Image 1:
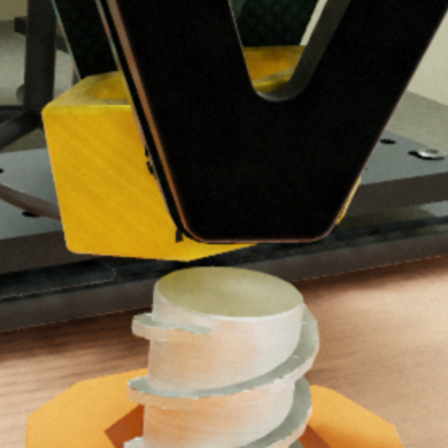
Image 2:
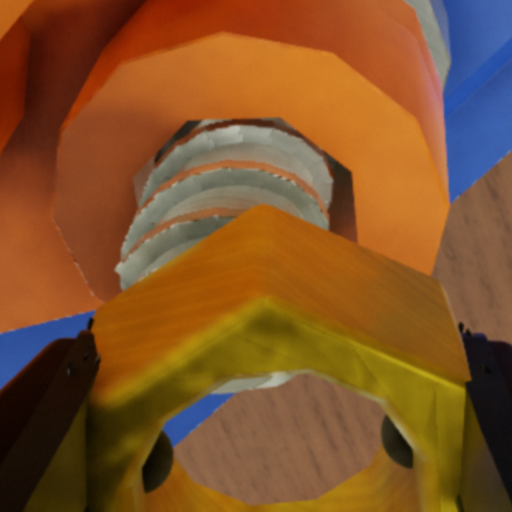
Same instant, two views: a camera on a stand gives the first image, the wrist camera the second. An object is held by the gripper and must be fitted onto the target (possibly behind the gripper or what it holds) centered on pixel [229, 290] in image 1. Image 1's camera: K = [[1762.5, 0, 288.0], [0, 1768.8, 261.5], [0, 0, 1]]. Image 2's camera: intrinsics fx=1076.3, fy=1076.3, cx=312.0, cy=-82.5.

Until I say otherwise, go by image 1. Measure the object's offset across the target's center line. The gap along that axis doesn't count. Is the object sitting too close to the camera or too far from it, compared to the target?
Too far
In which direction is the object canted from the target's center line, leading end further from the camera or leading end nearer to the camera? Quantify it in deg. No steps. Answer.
Nearer, 4 degrees
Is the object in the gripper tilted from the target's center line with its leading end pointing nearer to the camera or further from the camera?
Nearer
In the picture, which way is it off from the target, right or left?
left
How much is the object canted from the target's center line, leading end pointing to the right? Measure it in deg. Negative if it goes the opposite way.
14
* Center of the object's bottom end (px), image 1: (218, 218)
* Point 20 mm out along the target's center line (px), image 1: (244, 108)
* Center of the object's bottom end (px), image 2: (275, 385)
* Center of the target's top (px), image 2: (209, 330)
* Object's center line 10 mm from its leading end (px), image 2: (278, 462)
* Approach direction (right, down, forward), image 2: [0.08, -0.37, 0.93]
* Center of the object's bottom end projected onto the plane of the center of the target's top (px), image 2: (282, 336)
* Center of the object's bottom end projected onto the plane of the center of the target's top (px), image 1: (214, 268)
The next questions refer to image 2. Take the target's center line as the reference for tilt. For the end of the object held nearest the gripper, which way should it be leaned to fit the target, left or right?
left
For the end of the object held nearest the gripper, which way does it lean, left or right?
right
